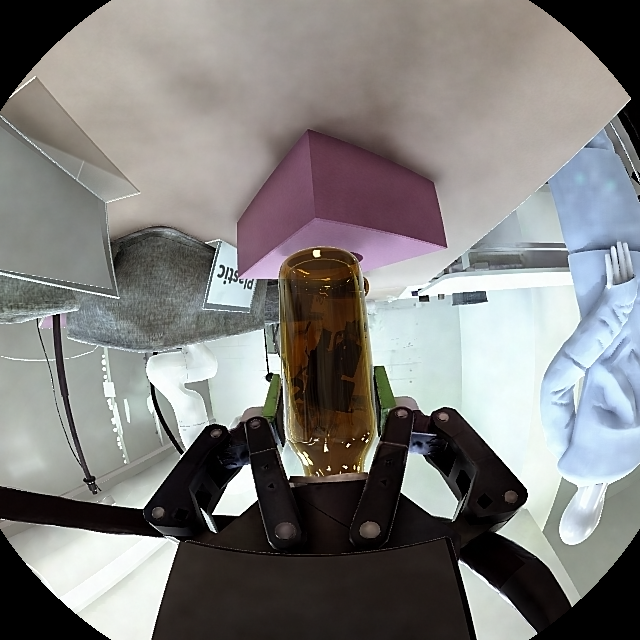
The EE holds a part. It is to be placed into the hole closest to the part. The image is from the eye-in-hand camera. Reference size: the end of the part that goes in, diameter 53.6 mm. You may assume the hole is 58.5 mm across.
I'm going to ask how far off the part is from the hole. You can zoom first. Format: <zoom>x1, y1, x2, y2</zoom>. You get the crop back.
<zoom>100, 130, 490, 520</zoom>
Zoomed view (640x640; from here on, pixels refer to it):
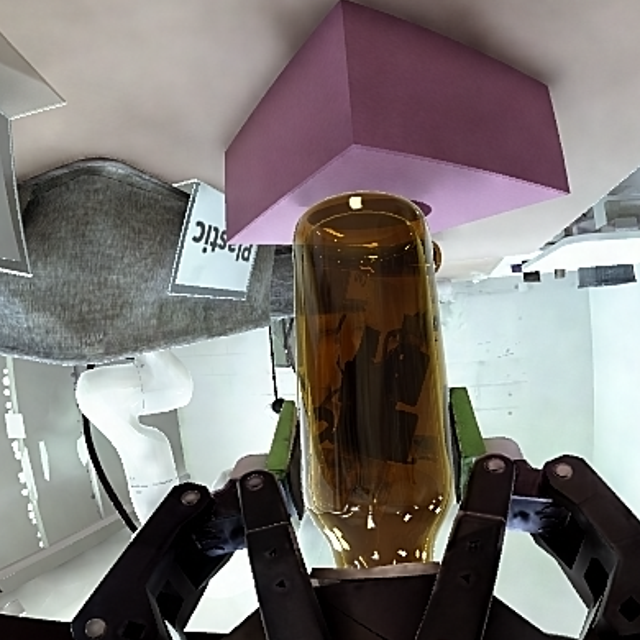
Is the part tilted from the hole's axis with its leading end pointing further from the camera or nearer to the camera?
further
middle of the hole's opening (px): [369, 216]
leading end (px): [360, 221]
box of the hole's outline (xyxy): [307, 198, 431, 229]
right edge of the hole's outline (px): [431, 211]
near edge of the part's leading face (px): [356, 188]
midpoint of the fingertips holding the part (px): [376, 412]
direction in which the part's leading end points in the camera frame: [-0.07, -0.96, 0.28]
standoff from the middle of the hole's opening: 9.2 mm
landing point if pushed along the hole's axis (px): [358, 199]
